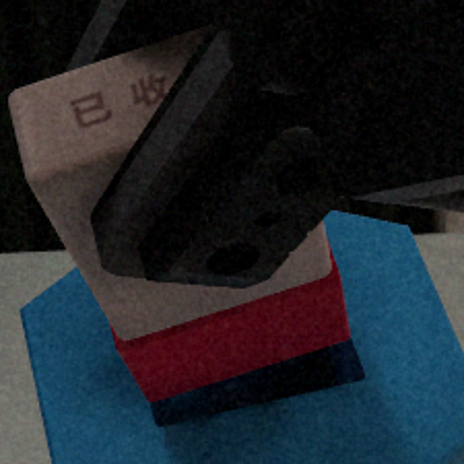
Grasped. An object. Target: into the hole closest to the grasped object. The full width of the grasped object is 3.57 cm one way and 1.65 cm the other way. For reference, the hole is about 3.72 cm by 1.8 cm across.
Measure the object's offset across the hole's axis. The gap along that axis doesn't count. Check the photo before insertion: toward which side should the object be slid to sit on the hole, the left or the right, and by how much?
The right, 2 mm

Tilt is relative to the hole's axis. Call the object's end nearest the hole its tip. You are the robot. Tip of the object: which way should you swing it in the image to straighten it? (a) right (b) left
b

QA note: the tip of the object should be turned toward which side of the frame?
Left

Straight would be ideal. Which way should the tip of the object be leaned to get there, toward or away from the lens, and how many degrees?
Toward the lens, 7°

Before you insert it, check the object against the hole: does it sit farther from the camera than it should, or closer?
Farther

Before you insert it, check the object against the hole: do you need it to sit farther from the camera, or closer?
Closer

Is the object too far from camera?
Yes
